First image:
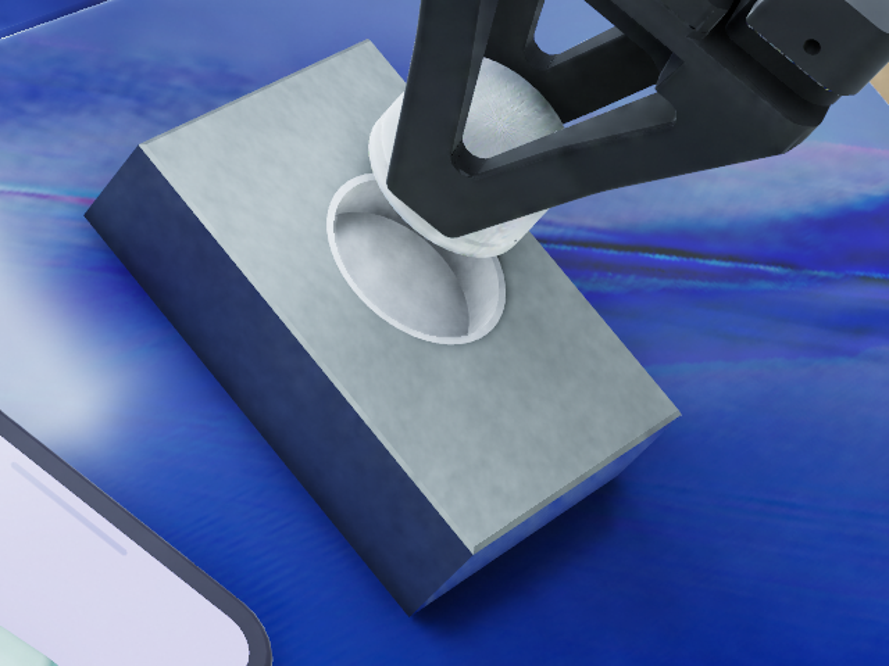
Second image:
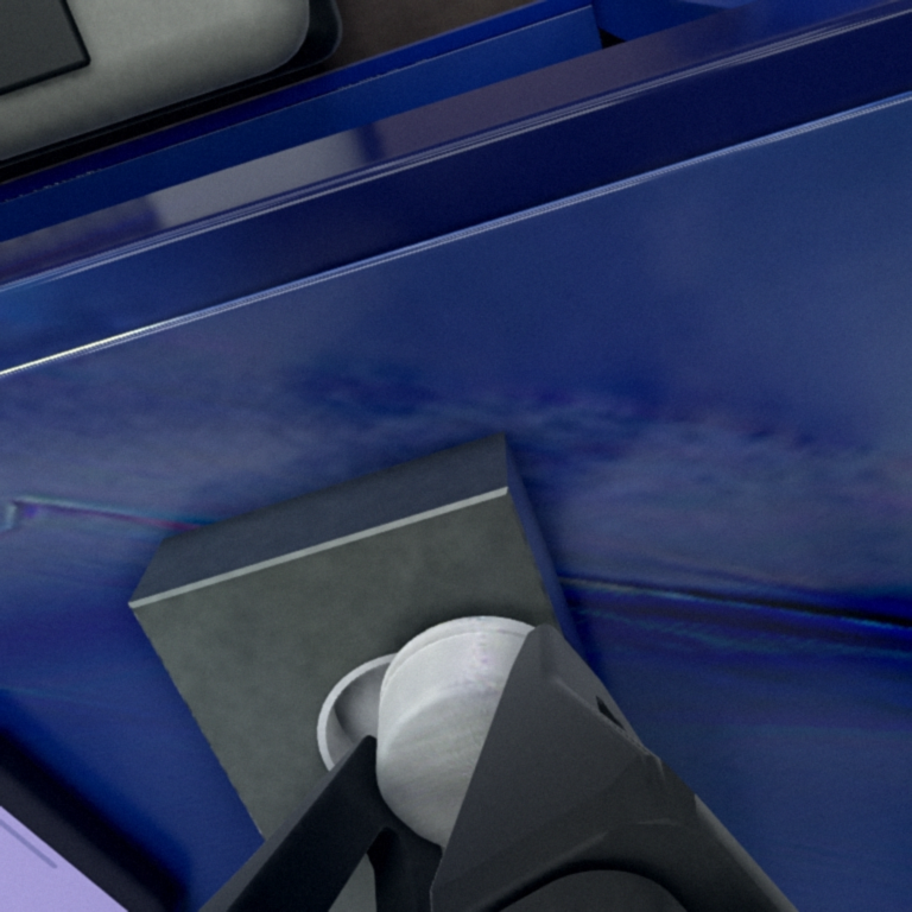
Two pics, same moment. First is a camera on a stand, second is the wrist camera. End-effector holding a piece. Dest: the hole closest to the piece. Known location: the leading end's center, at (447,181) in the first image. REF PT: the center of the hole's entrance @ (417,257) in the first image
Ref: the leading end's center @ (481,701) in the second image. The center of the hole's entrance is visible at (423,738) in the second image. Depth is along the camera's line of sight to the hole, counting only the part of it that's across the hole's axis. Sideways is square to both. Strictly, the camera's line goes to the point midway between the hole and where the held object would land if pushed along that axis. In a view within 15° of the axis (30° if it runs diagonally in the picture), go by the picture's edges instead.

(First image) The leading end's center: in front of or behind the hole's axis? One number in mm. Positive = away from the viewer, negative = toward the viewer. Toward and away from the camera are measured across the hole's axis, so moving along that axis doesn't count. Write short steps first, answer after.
The first image: leading end at (447,181), hole at (417,257)
The second image: leading end at (481,701), hole at (423,738)
Let g be the gap along the axis, d the offset away from the first image's camera, and s the offset to the right in the first image
s ≈ -4.7 mm
In the first image it looks 12.8 mm out along the axis: 0.76 g + 0.65 d = 12.8
In the second image it looks -6.0 mm out along the axis: 0.65 g - 0.45 d + 0.61 s = -6.0
Solving: g = 4.9 mm, d = 14.0 mm
So: 14.0
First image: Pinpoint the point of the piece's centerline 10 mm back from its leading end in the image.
(480,146)
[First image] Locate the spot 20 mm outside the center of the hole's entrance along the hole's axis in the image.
(480,187)
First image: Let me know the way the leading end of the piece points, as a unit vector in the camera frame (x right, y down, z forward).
[-0.54, 0.55, 0.64]
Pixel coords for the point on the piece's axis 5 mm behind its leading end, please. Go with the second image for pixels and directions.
(482,722)
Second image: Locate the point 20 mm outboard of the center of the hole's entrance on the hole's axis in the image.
(417,831)
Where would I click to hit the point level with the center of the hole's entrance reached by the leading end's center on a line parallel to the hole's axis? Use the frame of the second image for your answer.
(481,681)
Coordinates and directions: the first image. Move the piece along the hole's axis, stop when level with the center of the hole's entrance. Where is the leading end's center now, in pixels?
(432,198)
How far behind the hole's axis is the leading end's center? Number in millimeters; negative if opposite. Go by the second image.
-11.7
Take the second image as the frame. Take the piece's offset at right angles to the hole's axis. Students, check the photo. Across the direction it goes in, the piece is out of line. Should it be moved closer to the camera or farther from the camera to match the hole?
Farther
